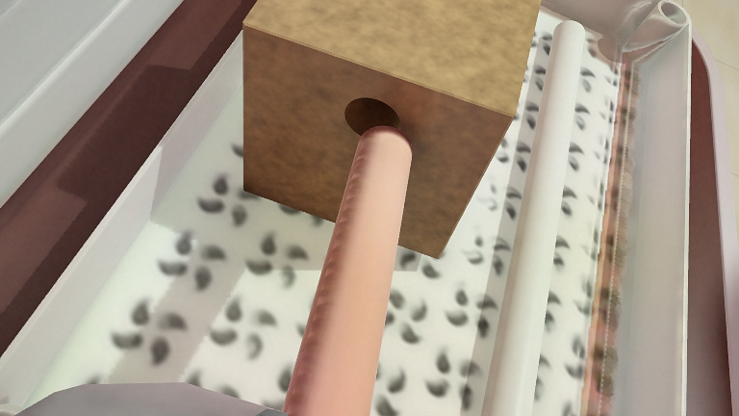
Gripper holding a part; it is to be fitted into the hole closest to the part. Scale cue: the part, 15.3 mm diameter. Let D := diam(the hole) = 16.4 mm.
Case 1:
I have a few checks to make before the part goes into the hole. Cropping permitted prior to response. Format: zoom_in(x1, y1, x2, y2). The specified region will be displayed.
zoom_in(260, 40, 550, 330)
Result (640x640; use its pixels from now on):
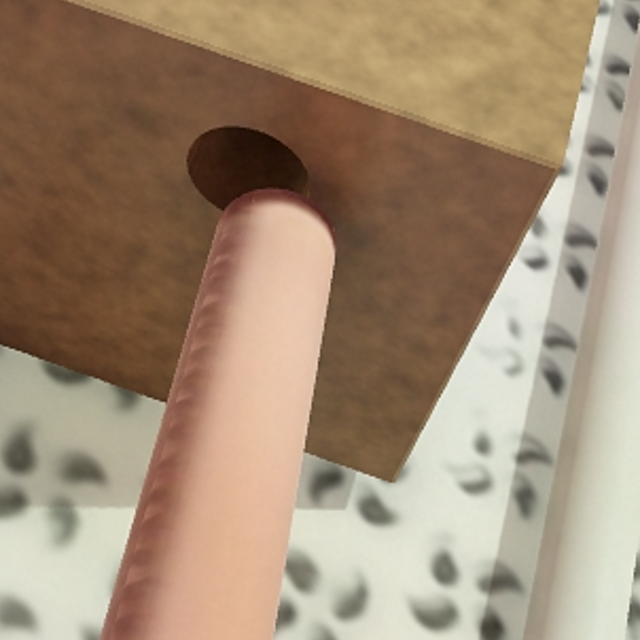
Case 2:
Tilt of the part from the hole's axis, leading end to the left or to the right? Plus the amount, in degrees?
Left, 5°
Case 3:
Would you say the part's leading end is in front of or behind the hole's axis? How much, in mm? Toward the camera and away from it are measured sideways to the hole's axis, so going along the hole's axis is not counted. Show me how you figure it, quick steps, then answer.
Leading end at (276, 240), hole at (248, 176)
Gap along the axis ≈ 5.6 mm
Pushed straight in, it lands at (288, 209)
Its miss has a component of 15.6 px away from the viewer
Scale that way ≈ 5.33 px/mm
Offset = 15.6 / 5.33 = 2.9 mm
Answer: Behind, 2.9 mm
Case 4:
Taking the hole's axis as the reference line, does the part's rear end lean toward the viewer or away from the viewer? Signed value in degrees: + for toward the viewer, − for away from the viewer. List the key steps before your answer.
If it were straight, the part would be seen about 49° from end-on
It's seen about 35° from end-on
Its rear end leans 49 - 35 = 14° toward the viewer, so its leading end points away from the viewer
Answer: +14
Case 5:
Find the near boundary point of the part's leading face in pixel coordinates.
(294, 192)
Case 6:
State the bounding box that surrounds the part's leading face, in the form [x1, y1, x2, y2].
[216, 188, 336, 289]
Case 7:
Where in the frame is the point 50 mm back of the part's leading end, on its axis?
(211, 526)
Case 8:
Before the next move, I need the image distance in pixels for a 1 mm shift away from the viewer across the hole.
5.4
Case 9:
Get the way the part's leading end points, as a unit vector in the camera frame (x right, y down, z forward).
[0.15, -0.64, 0.76]
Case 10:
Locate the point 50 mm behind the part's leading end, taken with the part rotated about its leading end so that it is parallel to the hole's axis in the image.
(146, 578)
